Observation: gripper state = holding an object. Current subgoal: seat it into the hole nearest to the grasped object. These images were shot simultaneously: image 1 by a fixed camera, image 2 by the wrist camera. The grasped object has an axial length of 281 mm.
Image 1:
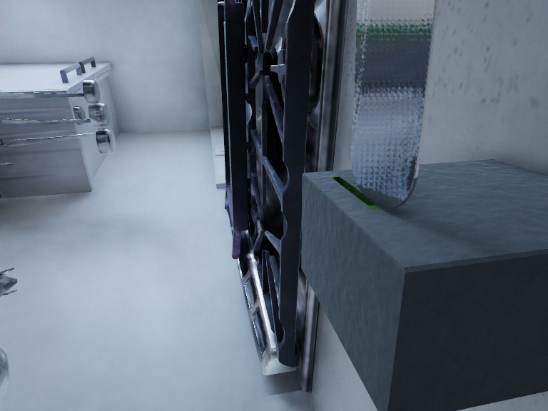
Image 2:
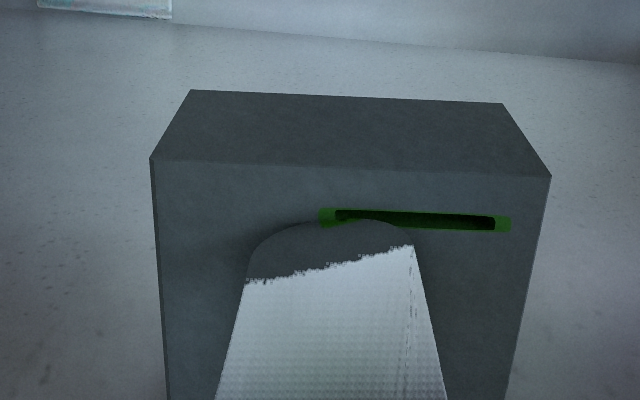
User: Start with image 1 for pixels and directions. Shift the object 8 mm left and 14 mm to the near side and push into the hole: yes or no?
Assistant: No. That move goes the wrong way. Shift the object 8 mm left and 14 mm to the far side. Then guide it straight in.
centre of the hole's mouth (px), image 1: (352,189)
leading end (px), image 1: (376,203)
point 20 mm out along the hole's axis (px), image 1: (356,127)
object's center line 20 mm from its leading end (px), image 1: (381,132)
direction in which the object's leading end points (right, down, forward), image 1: [0.04, 0.93, 0.36]
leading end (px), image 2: (332,222)
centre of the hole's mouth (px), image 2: (414,220)
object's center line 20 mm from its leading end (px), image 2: (331,278)
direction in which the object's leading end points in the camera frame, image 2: [0.02, -0.42, 0.91]
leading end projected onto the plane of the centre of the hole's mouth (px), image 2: (332,220)
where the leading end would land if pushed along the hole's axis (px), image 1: (376,205)
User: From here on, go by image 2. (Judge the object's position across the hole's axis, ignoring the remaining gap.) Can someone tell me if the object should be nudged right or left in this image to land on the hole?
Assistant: It should be nudged right.
